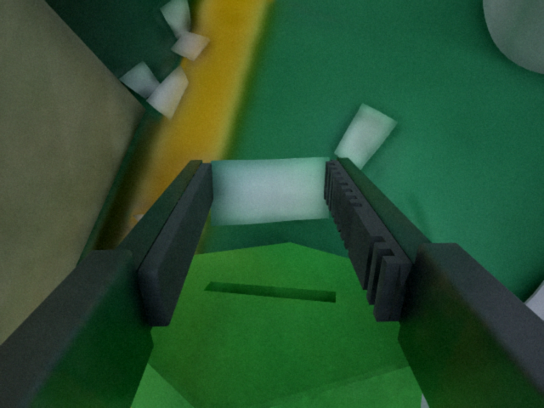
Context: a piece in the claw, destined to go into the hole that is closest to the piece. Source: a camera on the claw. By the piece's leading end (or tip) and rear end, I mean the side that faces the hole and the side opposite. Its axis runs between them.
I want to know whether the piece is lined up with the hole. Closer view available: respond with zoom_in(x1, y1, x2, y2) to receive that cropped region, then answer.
zoom_in(90, 80, 350, 340)
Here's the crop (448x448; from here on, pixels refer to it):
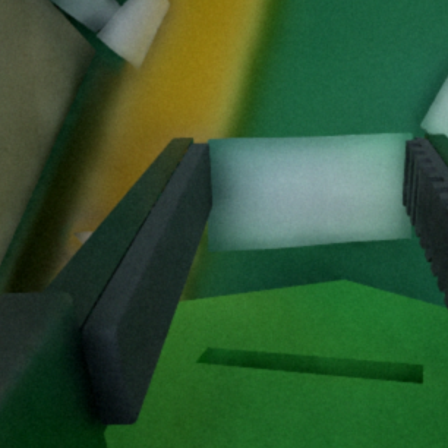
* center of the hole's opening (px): (307, 364)
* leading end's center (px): (310, 246)
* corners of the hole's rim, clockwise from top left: (208, 346), (423, 364), (423, 383), (194, 363)
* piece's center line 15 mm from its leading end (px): (307, 166)
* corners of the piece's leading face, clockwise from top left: (210, 247), (407, 240), (411, 244), (208, 252)
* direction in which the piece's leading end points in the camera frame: [0.03, 0.98, 0.20]
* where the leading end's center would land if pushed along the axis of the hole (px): (312, 342)
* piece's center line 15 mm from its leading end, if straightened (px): (308, 167)

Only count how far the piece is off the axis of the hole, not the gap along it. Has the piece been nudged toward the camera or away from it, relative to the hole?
Away from it

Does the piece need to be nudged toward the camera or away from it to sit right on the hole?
Toward it

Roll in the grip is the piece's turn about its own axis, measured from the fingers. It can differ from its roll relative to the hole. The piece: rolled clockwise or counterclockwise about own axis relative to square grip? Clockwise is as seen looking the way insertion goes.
counterclockwise

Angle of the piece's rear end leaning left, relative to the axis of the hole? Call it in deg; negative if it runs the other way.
1

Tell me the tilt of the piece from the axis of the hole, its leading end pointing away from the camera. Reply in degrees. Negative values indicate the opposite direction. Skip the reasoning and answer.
-1

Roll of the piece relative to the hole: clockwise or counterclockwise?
counterclockwise
